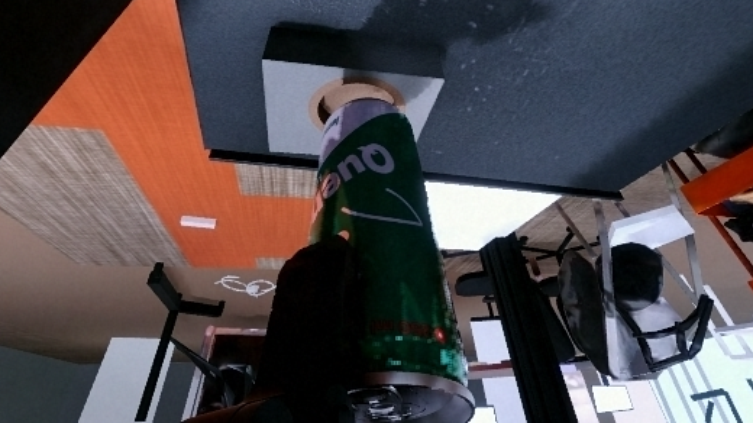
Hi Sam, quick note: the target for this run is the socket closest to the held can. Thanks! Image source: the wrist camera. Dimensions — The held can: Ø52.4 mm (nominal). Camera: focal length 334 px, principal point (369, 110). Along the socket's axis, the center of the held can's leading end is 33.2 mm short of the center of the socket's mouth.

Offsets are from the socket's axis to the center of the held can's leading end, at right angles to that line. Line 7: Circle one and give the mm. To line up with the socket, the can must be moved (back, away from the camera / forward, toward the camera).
Back, away from the camera, 21 mm
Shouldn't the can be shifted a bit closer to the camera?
No
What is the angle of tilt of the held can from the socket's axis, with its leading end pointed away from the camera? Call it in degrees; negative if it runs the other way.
15
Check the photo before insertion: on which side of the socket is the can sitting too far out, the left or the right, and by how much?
The right, 6 mm
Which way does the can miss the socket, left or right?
right
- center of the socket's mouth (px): (357, 112)
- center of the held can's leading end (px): (367, 129)
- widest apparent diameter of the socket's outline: 79 px
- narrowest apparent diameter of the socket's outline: 52 px
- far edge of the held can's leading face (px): (367, 159)
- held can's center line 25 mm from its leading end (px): (368, 157)
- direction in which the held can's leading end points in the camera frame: [-0.03, -0.55, 0.83]
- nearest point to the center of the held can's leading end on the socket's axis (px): (357, 150)
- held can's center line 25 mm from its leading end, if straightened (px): (368, 165)
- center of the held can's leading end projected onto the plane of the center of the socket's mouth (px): (366, 90)
